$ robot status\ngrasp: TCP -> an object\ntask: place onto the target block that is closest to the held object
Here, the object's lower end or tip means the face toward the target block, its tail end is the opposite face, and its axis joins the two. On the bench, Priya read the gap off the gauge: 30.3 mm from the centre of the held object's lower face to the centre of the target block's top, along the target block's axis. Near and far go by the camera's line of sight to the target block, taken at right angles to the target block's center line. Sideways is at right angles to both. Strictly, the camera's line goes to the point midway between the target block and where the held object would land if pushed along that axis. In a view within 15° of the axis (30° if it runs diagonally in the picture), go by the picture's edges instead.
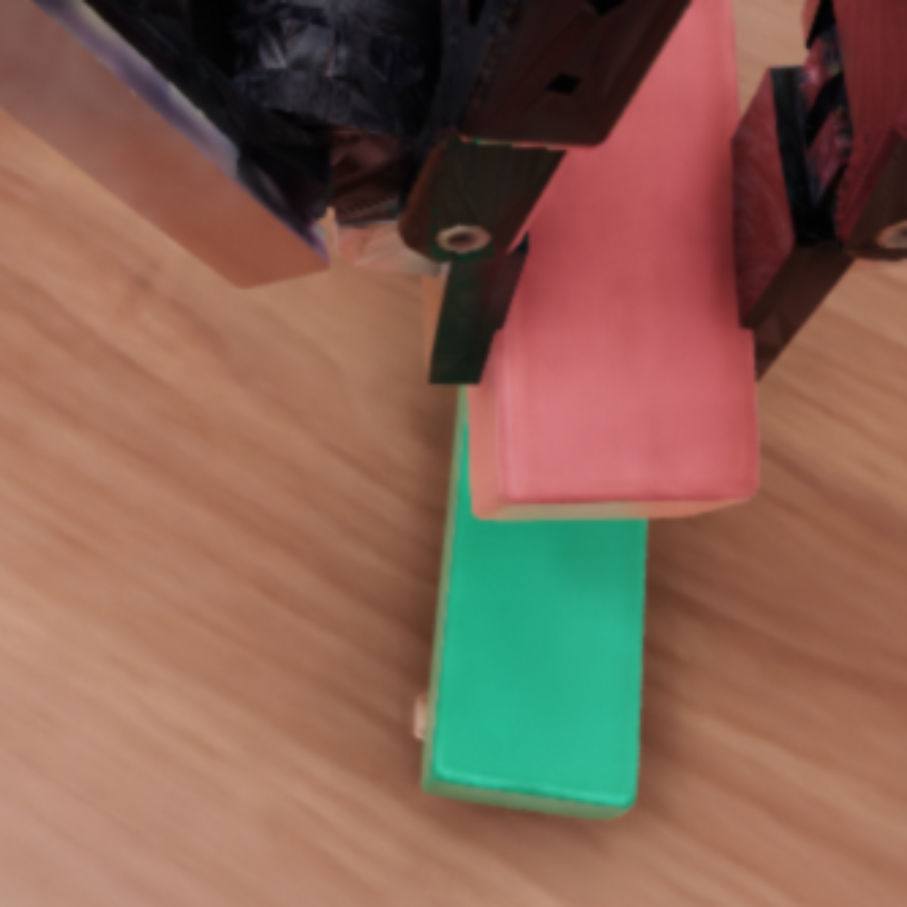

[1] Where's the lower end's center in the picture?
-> (571, 295)
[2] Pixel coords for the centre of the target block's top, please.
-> (554, 488)
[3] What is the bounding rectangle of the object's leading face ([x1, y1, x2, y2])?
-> [457, 78, 690, 522]
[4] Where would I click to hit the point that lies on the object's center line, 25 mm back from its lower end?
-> (611, 244)
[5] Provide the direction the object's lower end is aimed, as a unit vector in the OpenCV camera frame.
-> [0.02, 0.13, 0.99]
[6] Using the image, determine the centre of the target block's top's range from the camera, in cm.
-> 20.3 cm
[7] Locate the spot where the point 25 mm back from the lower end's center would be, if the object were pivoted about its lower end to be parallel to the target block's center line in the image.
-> (614, 187)
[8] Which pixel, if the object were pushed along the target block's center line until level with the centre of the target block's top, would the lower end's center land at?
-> (531, 395)
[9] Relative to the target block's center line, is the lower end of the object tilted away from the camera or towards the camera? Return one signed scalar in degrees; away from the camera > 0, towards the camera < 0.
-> 16
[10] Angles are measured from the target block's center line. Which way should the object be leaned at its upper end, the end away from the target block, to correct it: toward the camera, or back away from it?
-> Back away from it
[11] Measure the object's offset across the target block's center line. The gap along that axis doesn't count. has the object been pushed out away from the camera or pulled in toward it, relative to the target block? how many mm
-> pushed out away from the camera, 13 mm
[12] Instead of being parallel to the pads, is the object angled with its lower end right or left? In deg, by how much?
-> 0°
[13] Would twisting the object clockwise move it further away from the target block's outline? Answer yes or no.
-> No
